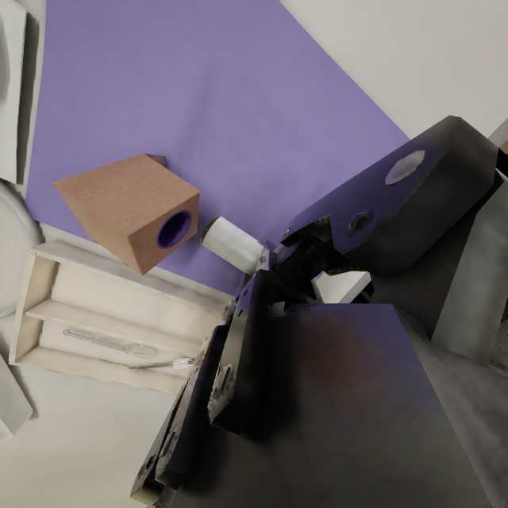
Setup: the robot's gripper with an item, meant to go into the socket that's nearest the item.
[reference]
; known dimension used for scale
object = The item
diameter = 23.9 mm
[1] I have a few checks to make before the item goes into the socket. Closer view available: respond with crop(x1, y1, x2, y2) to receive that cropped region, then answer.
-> crop(120, 130, 280, 290)
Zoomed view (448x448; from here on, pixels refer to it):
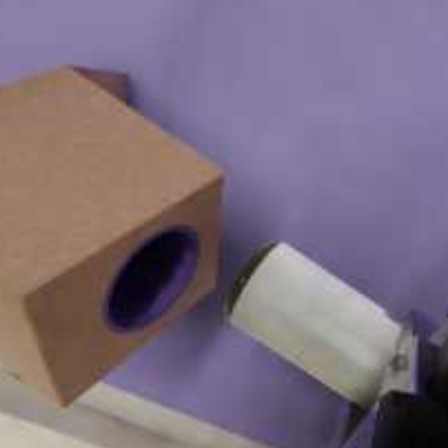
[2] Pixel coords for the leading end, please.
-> (249, 277)
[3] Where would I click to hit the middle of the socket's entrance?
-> (155, 280)
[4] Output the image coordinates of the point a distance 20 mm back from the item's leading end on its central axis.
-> (316, 321)
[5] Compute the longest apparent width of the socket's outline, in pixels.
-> 117
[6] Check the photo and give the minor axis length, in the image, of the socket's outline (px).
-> 59
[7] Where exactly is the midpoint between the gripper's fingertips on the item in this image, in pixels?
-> (410, 378)
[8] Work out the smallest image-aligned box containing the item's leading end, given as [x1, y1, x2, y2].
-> [221, 237, 275, 316]
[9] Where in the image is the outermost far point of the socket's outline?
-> (178, 293)
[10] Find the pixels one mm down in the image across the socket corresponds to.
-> 4.2
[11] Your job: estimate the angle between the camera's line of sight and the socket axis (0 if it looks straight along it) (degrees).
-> 62.1
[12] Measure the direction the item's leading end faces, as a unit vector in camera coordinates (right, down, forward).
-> [-0.83, -0.55, -0.06]
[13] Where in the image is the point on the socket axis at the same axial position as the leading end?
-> (207, 317)
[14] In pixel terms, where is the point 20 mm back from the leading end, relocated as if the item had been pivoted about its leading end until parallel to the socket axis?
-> (314, 321)
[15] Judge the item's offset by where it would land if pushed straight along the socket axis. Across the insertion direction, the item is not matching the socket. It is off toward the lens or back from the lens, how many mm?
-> Back from the lens, 6.6 mm.
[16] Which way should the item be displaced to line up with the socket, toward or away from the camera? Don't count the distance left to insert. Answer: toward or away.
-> toward
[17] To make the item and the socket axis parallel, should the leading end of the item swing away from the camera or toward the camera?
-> away
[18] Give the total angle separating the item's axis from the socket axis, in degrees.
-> 8.2
